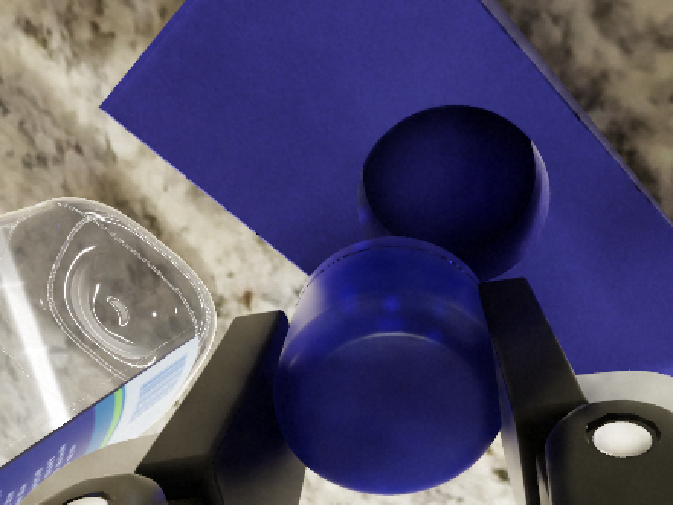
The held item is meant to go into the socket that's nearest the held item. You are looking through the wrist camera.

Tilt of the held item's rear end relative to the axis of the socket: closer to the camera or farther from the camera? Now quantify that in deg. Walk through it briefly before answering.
Leading end at (394, 327)
20 mm back along its center line: (393, 404)
If it were straight, that would be at (390, 412)
The difference has a component of 7.8 px closer to the camera
At about 6.22 px/mm, that's 7.8 / 6.22 = 1.3 mm
Its rear end leans asin(1.3 / 20) = 4° that way, so its leading end points farther from the camera
So: closer, 4 deg
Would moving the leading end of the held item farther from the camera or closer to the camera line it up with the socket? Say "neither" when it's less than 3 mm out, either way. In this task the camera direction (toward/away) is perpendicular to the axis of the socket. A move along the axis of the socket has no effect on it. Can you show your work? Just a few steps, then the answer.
Leading end at (394, 327), socket at (454, 202)
Gap along the axis ≈ 12.6 mm
Pushed straight in, it lands at (396, 288)
Its miss has a component of 83.3 px farther from the camera
Scale that way ≈ 5.34 px/mm
Offset = 83.3 / 5.34 = 15.6 mm
So: closer
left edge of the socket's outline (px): (357, 206)
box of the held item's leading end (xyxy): [294, 236, 491, 407]
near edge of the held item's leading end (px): (388, 235)
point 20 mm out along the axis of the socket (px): (463, 255)
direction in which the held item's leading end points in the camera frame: [-0.09, -0.39, 0.92]
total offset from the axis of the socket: 18.7 mm
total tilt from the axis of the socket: 4 deg
